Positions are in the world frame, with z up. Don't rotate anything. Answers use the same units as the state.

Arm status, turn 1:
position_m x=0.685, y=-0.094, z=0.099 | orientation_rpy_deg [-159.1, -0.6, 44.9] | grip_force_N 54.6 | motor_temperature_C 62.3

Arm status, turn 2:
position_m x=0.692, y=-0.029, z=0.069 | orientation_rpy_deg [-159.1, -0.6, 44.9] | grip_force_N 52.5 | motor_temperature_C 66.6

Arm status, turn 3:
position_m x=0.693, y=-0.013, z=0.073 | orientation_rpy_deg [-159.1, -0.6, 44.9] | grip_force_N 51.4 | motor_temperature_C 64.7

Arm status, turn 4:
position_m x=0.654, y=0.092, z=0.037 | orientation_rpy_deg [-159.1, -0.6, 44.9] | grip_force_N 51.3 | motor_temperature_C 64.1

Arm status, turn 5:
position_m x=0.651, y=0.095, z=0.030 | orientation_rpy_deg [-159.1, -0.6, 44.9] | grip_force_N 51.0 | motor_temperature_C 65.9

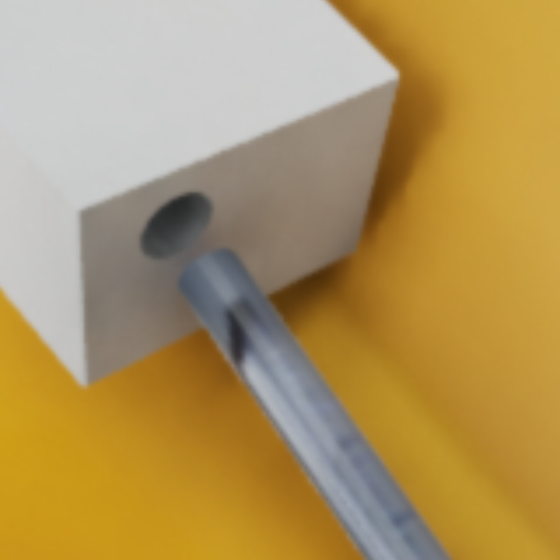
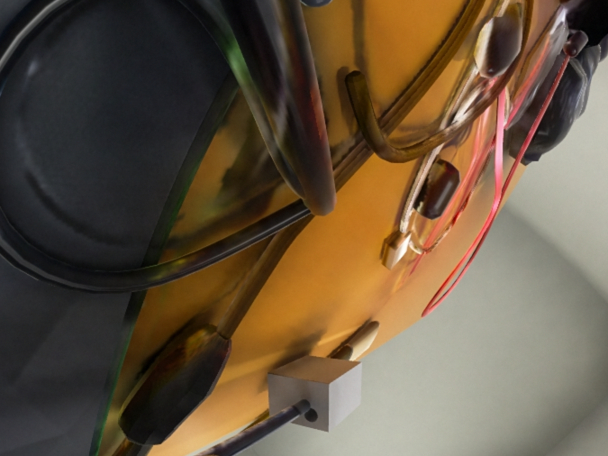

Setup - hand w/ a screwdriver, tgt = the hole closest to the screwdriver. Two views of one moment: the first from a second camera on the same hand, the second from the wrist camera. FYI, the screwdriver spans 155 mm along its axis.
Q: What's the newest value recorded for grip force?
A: 51.0 N
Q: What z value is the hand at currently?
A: 0.030 m
